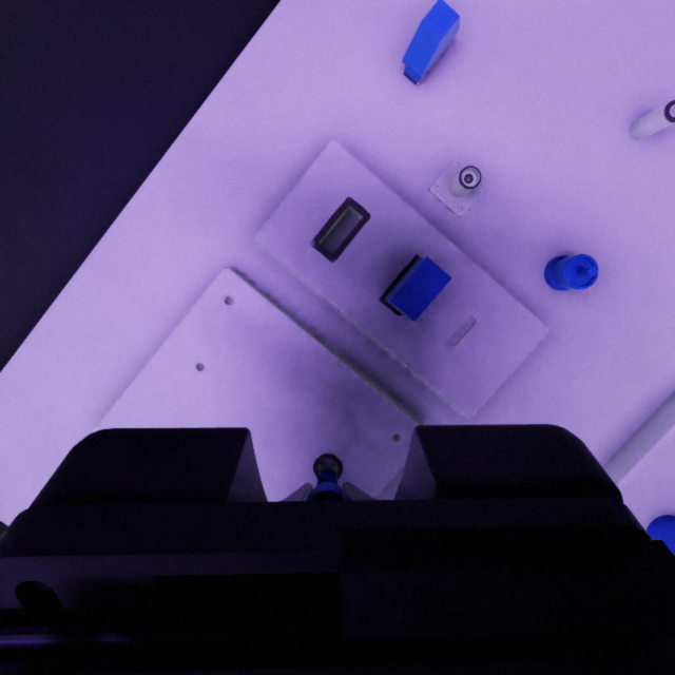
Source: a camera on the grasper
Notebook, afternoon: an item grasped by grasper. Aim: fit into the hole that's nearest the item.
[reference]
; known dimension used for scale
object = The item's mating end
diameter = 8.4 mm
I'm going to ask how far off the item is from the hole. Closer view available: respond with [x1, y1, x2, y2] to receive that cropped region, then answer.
[280, 440, 390, 550]
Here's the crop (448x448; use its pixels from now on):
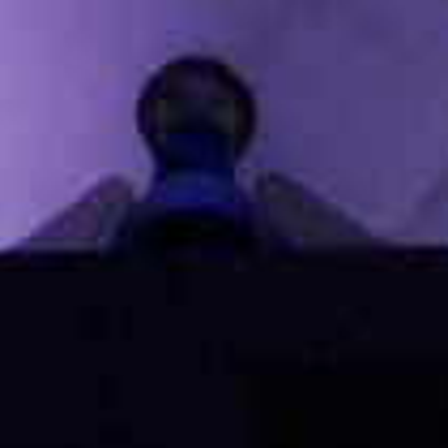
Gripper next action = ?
Swing the item's tail end 4.1 deg further from the camera, pivoting on its leading end. Shift the item 2.8 mm nearer to the camera. Then slide it straight in.
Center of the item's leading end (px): x=193, y=153
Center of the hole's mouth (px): x=196, y=115
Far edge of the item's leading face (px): x=191, y=193
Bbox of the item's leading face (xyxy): [153, 113, 232, 192]
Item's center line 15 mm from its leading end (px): x=193, y=215
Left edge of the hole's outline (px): x=154, y=114
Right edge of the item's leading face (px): x=233, y=155
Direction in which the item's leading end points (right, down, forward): [-0.03, -0.05, 1.00]
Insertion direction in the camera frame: [0.00, -0.12, 0.99]
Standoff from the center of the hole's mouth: 2.7 mm
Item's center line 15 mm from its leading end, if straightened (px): x=189, y=226
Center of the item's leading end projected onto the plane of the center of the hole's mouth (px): x=193, y=141
